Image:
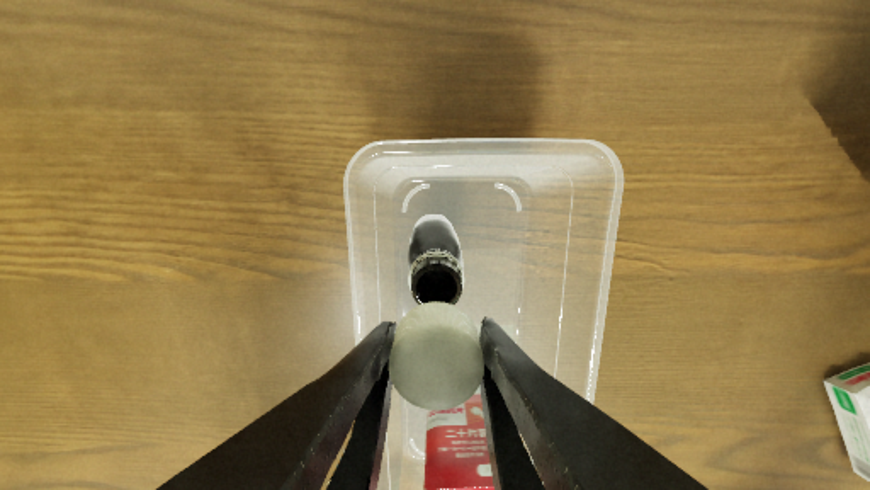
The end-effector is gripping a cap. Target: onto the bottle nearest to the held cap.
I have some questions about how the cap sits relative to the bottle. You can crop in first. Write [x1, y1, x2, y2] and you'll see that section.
[340, 270, 520, 450]
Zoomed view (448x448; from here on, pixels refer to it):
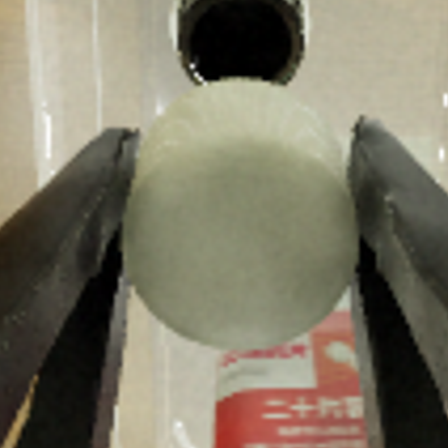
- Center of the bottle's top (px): (240, 45)
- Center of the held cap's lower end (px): (240, 177)
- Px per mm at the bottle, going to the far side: 5.0
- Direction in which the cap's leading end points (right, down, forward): [0.01, -0.19, 0.98]
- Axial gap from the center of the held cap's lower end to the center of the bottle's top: 33.0 mm
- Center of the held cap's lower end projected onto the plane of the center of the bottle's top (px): (239, 77)

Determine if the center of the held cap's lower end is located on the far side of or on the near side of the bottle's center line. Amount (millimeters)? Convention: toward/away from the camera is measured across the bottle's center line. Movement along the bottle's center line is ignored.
Far side, 6.5 mm

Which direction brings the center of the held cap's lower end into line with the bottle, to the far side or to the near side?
Near side
